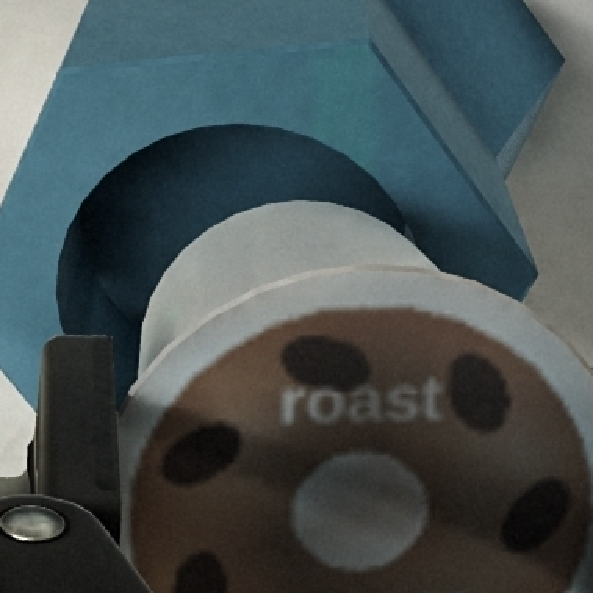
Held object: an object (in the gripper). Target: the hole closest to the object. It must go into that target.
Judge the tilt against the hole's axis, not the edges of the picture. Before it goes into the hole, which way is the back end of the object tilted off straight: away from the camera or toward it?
The back end is tilted 4° toward the camera.

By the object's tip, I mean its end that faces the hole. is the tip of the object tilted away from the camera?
yes

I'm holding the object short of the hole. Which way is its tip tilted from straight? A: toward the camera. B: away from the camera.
B

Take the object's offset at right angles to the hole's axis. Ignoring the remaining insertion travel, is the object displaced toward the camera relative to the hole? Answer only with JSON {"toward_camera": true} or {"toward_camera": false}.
{"toward_camera": false}

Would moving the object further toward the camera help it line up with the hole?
Yes

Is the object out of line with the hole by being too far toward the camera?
No

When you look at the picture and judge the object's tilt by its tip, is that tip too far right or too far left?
The tip is too far left.

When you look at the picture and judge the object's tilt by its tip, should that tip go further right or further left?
The tip should go further right.

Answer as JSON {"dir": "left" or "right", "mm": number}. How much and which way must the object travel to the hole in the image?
{"dir": "left", "mm": 6.8}

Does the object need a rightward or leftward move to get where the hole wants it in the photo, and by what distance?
Leftward, 6.8 mm
